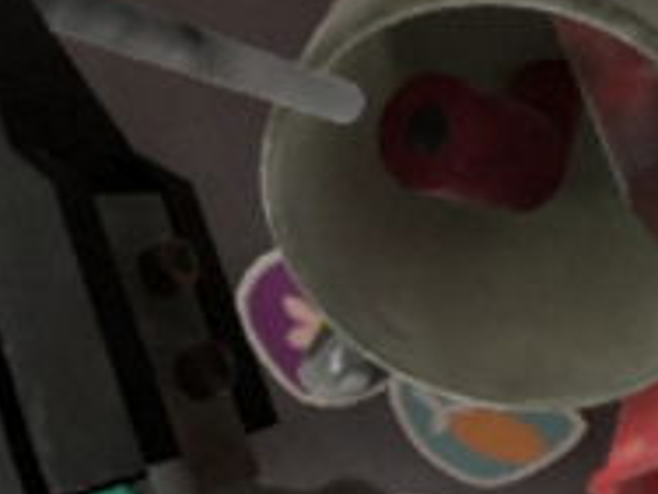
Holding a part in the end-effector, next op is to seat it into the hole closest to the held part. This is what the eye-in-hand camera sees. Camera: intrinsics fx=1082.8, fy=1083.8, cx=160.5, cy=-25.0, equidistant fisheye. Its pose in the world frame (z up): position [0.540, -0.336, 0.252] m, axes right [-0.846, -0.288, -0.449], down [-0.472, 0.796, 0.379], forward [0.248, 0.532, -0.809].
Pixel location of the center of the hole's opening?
(426, 130)
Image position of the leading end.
(349, 104)
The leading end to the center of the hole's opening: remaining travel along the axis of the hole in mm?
40.2 mm
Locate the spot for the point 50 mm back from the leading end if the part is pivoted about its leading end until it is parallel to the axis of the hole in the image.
(129, 30)
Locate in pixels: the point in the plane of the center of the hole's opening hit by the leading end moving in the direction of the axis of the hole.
(466, 142)
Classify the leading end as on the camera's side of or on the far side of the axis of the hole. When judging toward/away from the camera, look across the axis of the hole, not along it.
camera's side
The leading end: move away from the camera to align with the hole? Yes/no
yes
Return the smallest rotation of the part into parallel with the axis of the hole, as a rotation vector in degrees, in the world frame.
[0, 0, 0]
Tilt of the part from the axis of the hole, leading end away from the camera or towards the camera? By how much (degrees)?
away, 1°
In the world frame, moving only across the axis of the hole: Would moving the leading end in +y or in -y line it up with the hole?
+y
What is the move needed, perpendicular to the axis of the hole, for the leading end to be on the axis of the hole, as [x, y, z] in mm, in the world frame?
[7.8, 4.3, -3.6]
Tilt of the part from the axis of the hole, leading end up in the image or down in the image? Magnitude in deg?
0°
